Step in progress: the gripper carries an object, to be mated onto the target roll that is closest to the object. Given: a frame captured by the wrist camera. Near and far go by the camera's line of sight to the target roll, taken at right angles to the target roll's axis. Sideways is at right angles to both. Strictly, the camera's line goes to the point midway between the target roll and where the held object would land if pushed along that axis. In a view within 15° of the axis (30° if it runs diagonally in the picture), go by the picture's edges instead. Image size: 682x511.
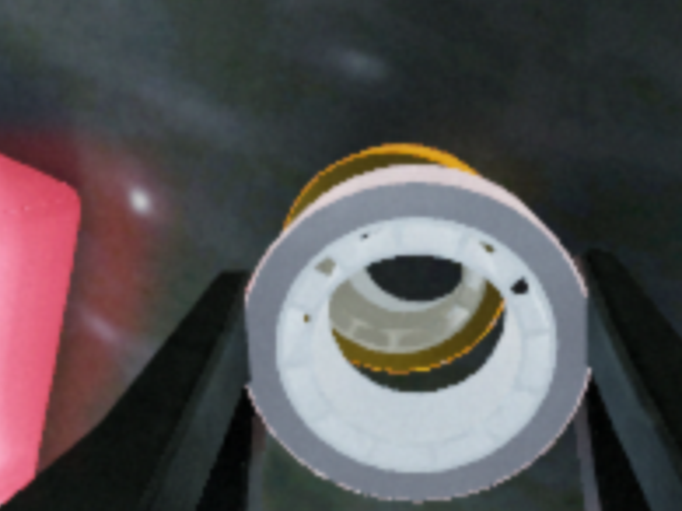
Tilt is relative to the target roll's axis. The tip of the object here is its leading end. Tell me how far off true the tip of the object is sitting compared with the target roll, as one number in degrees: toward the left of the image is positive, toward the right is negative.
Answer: 7°

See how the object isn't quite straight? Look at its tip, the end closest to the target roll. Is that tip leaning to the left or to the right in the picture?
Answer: Left

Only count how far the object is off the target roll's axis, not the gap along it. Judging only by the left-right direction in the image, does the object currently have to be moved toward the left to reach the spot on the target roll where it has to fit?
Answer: Yes

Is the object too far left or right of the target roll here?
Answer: right

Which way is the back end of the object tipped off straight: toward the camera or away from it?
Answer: The back end is tipped toward the camera.
